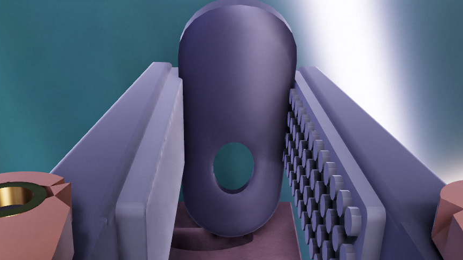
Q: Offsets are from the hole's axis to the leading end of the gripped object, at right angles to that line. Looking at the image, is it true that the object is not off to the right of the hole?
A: No
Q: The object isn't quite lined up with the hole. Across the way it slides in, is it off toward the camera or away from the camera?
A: away
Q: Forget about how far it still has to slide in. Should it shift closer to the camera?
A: Yes
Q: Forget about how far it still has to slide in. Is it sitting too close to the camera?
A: No
